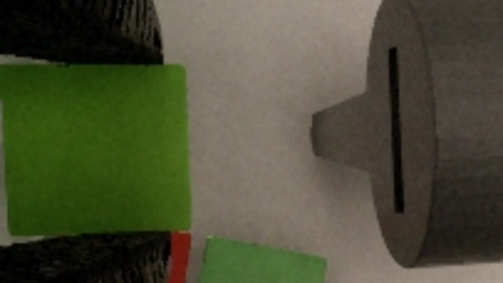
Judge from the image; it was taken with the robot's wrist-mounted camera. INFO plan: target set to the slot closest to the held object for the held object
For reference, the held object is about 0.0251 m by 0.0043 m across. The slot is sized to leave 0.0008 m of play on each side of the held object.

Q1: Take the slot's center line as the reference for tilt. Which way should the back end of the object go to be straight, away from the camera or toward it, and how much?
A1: Toward the camera, 7 degrees.
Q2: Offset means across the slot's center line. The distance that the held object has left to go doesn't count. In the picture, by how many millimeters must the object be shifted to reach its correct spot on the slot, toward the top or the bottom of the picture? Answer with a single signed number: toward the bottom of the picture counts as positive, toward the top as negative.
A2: -1.7 mm
